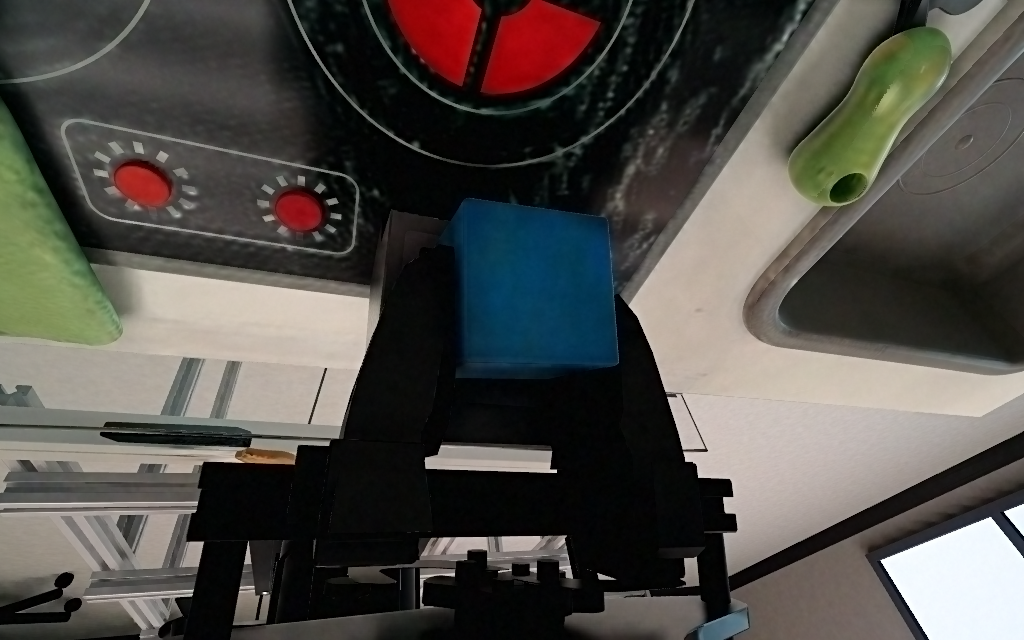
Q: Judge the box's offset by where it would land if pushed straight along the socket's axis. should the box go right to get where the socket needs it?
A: no
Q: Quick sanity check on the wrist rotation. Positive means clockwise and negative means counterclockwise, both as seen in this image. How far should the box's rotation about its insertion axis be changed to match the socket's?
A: 4.2°
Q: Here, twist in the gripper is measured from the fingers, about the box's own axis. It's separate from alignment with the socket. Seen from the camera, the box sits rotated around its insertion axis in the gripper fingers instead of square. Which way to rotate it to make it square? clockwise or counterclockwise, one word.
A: clockwise
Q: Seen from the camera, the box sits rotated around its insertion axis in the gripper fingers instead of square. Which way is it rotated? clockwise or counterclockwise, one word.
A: counterclockwise
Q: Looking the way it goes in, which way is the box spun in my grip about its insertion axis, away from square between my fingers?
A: Counterclockwise
